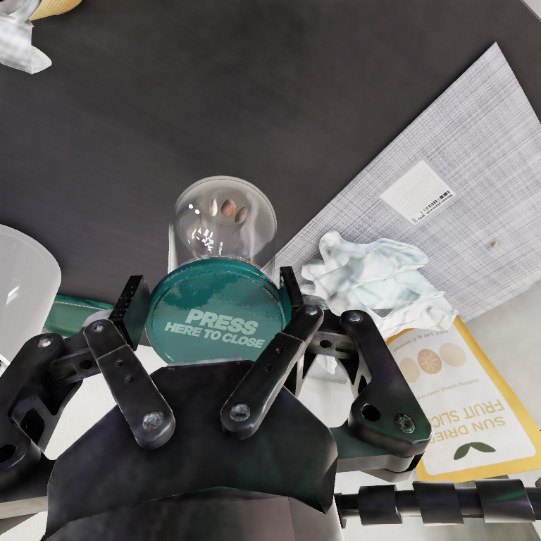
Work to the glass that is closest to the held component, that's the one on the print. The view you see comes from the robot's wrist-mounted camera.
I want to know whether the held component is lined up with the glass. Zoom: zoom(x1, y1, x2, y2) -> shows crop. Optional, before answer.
zoom(100, 220, 310, 430)
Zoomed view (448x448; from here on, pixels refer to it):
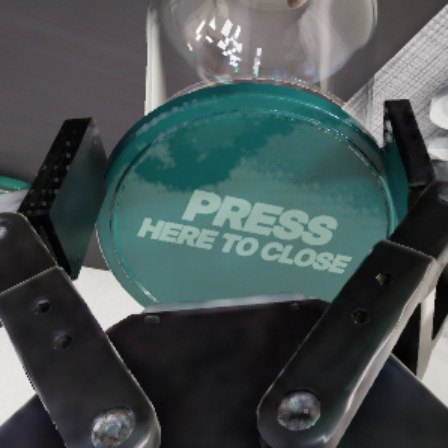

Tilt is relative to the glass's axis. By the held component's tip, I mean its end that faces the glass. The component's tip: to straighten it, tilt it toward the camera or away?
Toward, by 19°.

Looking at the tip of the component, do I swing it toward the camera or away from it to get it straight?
Toward
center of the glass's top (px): (259, 156)
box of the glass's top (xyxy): [142, 74, 369, 220]
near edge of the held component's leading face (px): (262, 82)
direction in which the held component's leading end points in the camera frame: [-0.11, -0.45, 0.89]
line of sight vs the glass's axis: 50°
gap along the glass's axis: 23.9 mm
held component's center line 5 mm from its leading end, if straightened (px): (252, 232)
